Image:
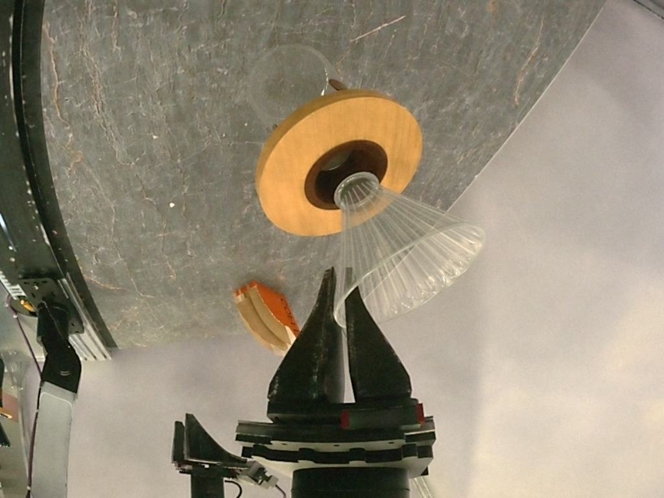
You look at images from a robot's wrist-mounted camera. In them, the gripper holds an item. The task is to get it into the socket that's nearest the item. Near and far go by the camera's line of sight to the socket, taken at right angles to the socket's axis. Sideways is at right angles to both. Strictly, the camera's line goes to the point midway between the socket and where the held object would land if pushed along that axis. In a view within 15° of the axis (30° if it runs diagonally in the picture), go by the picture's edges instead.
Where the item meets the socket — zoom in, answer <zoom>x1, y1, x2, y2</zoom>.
<zoom>250, 60, 480, 290</zoom>
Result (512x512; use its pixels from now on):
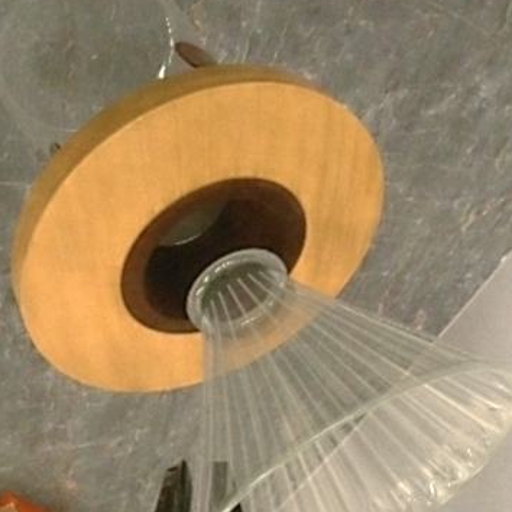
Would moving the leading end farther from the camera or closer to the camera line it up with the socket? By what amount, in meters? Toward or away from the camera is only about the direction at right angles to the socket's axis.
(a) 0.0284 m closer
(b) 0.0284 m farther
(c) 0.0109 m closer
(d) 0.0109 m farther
c
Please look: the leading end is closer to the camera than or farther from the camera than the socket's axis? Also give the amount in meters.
0.0109 m farther
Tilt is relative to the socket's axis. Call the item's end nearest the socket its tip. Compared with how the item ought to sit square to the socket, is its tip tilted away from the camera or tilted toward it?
Away from the camera
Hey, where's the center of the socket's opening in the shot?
(218, 262)
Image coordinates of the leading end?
(236, 290)
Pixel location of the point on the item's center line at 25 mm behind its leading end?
(272, 346)
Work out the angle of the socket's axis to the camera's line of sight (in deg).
50
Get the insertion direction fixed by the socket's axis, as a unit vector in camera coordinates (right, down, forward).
[-0.38, -0.78, 0.49]
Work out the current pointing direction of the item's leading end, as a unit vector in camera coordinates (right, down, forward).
[-0.37, -0.76, 0.54]
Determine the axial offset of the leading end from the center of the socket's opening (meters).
0.0043
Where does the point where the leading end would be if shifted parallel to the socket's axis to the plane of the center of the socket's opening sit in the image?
(230, 281)
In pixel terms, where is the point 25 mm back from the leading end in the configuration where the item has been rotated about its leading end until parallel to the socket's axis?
(273, 348)
